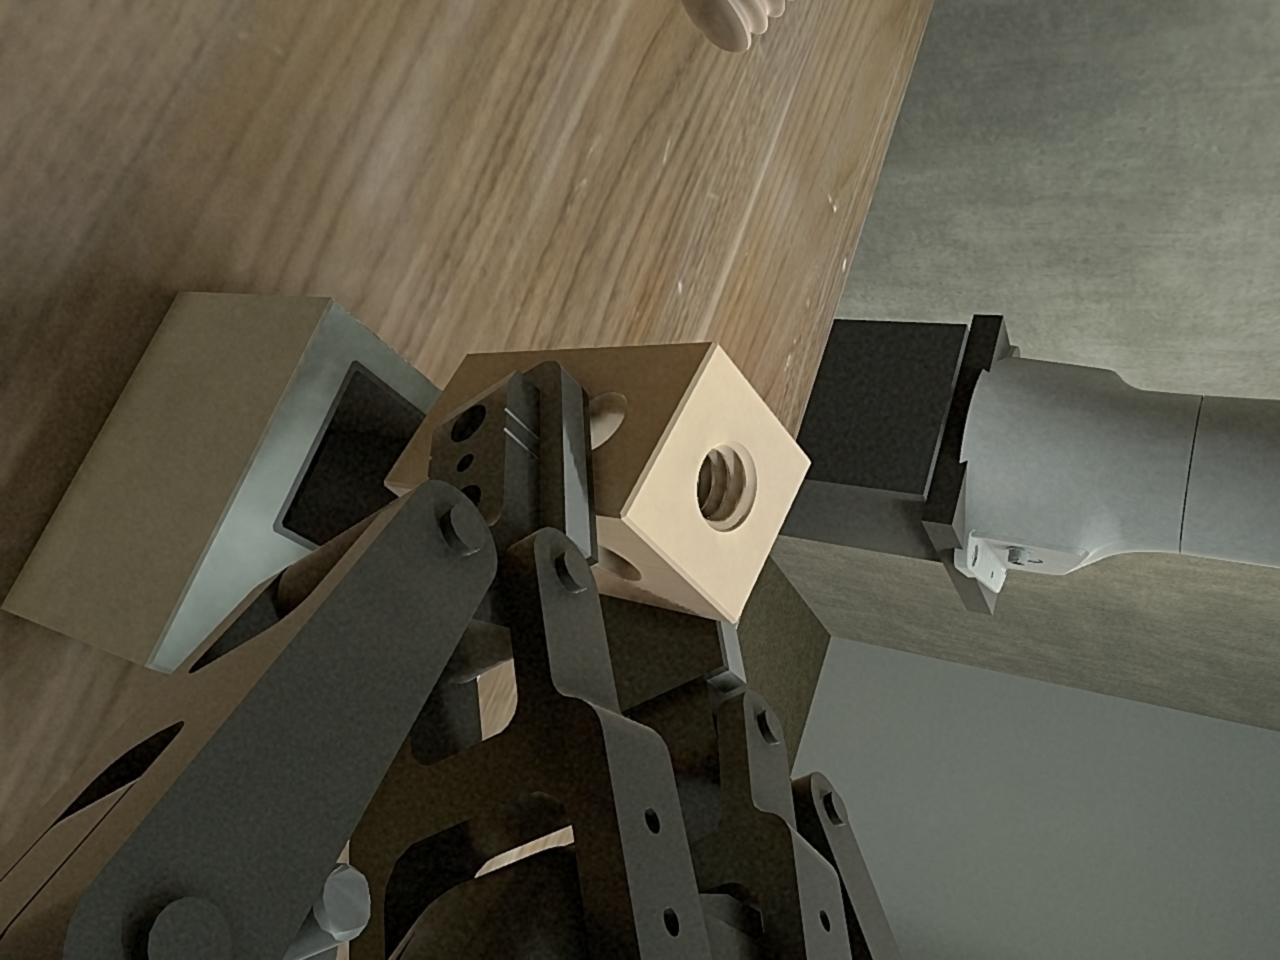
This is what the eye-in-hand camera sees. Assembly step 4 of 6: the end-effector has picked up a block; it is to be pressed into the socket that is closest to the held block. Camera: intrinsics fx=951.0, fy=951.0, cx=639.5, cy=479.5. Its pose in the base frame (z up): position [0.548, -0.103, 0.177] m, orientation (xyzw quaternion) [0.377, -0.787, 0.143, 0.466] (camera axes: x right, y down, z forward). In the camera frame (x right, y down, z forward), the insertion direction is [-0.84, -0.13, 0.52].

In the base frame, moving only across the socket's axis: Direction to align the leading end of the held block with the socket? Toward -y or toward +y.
+y
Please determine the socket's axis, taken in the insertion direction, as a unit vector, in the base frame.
[0.00, 0.00, -1.00]
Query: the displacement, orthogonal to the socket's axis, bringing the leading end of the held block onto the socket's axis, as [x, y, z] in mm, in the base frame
[5.3, 13.5, 0.0]
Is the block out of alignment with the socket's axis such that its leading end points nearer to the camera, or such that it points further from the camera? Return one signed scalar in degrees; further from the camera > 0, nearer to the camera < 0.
14
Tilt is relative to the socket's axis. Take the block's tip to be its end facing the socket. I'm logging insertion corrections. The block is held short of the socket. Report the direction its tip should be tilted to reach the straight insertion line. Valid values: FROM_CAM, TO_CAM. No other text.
TO_CAM
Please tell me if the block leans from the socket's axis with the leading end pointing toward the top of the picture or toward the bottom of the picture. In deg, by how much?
2° down
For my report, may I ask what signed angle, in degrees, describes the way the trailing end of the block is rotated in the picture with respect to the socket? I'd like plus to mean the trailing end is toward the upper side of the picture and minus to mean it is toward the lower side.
+2°
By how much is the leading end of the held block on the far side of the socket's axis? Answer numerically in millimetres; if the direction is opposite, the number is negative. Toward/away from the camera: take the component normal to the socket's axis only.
12.9
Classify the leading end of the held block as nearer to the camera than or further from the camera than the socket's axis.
Further
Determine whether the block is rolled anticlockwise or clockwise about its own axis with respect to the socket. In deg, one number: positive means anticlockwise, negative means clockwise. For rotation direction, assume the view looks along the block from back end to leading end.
-8
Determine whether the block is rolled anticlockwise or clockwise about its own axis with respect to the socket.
Clockwise
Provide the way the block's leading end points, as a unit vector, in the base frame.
[-0.20, -0.14, -0.97]
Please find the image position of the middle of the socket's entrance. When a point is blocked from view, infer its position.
[376, 482]
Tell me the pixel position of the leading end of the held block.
[479, 462]
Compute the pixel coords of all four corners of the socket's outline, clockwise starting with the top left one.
[355, 368], [456, 446], [396, 586], [280, 525]
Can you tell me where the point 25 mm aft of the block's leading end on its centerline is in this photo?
[564, 470]
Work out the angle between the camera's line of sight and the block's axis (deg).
35
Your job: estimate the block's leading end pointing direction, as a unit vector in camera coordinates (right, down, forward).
[-0.70, -0.07, 0.71]
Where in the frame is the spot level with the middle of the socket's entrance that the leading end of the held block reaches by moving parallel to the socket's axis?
[431, 455]
